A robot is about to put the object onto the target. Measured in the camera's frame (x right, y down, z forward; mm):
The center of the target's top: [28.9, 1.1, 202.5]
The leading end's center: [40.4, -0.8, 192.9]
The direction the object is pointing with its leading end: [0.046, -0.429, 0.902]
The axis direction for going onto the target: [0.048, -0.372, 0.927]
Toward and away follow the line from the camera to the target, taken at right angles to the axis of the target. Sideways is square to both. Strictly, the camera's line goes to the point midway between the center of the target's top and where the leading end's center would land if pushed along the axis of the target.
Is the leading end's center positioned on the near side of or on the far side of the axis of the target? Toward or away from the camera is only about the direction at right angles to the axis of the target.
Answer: near side
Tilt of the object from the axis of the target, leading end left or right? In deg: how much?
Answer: 1° right
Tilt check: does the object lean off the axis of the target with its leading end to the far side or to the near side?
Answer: near side
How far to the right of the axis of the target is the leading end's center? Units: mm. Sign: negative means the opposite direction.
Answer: 13
